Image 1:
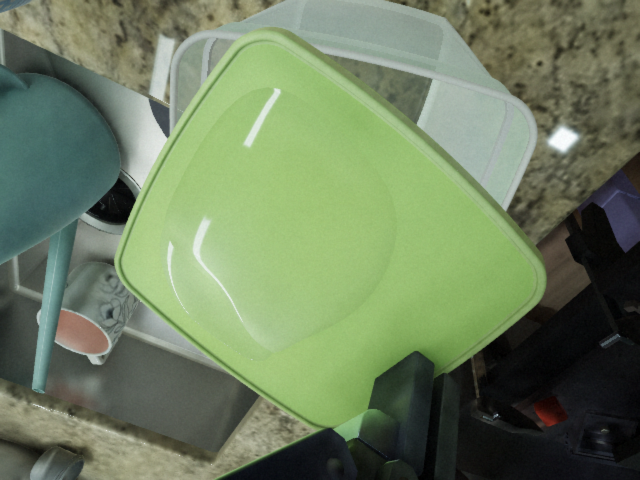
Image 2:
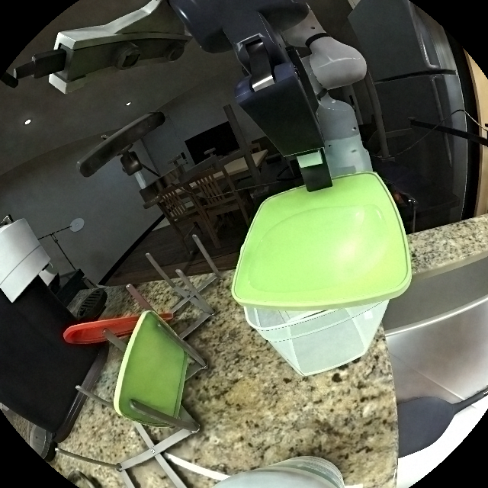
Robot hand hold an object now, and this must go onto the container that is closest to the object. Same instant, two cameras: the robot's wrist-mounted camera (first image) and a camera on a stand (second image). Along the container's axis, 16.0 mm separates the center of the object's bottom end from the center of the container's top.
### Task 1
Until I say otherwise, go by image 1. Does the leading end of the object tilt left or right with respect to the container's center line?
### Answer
right
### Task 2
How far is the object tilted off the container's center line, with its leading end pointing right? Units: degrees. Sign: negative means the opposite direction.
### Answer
8
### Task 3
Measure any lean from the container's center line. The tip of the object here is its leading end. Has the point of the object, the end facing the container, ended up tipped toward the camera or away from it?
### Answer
Away from it
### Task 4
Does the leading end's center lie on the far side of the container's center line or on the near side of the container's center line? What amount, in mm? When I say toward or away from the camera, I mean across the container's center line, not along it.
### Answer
far side, 8.5 mm
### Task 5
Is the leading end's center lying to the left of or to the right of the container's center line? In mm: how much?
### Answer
left, 3.1 mm
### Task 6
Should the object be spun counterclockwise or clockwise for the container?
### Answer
Counterclockwise
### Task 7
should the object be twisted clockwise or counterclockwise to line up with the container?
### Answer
counterclockwise
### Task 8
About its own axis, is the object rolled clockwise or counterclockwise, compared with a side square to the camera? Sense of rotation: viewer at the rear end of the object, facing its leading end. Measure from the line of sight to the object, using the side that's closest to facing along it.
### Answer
clockwise
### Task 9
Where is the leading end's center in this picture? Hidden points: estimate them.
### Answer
[304, 267]
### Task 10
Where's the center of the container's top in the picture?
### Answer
[326, 219]
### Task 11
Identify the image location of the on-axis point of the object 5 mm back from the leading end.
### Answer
[300, 276]
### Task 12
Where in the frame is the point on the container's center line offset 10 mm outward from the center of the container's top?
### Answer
[322, 238]
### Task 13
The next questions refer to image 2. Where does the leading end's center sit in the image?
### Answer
[317, 232]
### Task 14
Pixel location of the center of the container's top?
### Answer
[309, 253]
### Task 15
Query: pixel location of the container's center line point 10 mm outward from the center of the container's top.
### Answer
[306, 241]
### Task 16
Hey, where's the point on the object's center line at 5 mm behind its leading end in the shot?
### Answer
[315, 227]
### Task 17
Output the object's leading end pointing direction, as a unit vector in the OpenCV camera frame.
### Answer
[0.51, 0.64, 0.57]
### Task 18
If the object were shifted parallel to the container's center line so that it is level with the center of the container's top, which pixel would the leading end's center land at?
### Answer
[321, 251]
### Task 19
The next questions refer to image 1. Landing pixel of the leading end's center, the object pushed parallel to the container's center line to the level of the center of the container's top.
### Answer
[313, 235]
